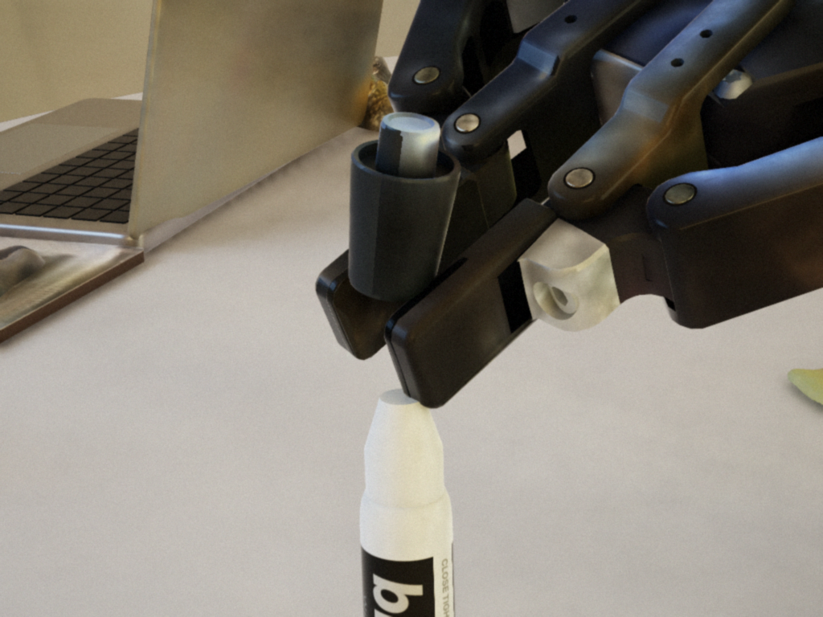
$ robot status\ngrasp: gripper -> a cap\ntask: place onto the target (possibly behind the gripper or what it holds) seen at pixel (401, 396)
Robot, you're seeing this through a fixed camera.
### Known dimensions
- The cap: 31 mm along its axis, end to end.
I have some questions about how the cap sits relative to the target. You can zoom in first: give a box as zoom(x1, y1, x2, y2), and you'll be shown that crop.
zoom(170, 150, 570, 550)
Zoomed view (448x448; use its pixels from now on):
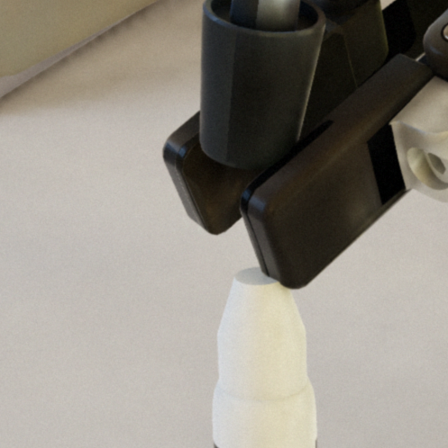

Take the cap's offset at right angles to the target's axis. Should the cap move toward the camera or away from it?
toward

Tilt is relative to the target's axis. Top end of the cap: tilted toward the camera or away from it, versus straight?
Toward

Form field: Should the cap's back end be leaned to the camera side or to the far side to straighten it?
The back end should be leaned 9.0° to the far side.

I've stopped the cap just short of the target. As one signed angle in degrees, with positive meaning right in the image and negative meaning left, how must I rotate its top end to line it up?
-8.3°

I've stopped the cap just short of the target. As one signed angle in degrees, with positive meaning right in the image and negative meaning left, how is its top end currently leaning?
8.3°
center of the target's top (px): (259, 275)
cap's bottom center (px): (247, 148)
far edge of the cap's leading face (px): (247, 127)
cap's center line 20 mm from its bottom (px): (261, 32)
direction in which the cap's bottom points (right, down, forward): [-0.12, 0.88, 0.45]
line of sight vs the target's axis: 68.4°
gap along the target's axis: 20.7 mm
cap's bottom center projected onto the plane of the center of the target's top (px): (251, 269)
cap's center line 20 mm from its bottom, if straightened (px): (242, 25)
